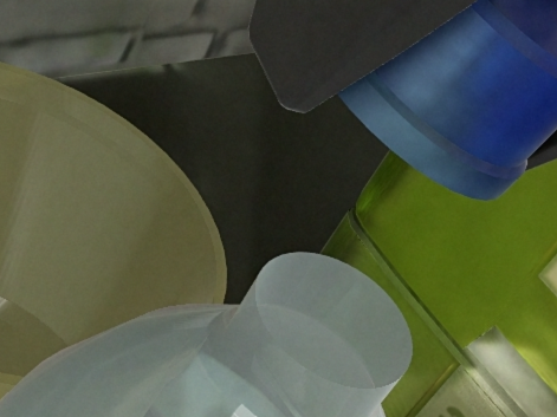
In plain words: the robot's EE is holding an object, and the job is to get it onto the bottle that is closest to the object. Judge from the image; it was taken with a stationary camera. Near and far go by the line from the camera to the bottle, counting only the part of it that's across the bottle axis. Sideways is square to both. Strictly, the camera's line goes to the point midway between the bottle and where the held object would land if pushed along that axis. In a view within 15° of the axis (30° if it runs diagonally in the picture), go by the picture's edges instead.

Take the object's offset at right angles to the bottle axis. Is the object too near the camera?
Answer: No
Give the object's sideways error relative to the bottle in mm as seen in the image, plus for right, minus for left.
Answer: -8.6 mm
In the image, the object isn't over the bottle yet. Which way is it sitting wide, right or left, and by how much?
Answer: Left, 8.6 mm
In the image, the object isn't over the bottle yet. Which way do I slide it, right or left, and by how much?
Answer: Right, 8.6 mm
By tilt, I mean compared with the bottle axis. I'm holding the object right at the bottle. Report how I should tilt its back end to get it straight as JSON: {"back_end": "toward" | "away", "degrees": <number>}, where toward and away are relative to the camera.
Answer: {"back_end": "toward", "degrees": 10}
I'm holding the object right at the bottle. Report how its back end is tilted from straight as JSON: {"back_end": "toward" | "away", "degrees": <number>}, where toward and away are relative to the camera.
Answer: {"back_end": "away", "degrees": 10}
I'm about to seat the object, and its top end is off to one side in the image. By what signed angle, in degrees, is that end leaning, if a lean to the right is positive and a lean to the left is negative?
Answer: 8°
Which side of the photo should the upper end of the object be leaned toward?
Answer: The left.
